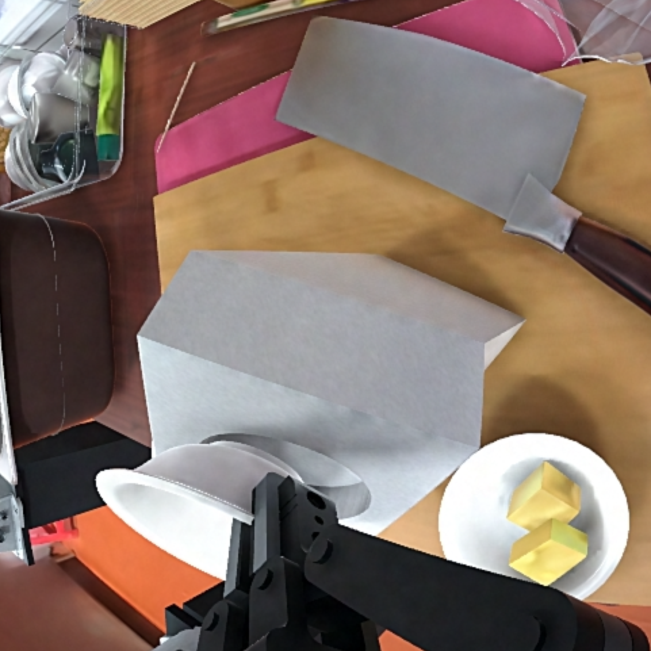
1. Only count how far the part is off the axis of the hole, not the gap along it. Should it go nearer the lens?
No
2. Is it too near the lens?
Yes
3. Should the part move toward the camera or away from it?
away
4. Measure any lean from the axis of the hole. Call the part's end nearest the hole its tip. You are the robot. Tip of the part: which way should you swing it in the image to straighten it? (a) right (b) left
b
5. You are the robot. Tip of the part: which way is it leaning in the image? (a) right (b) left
a
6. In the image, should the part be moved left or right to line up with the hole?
Right
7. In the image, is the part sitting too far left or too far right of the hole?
Left
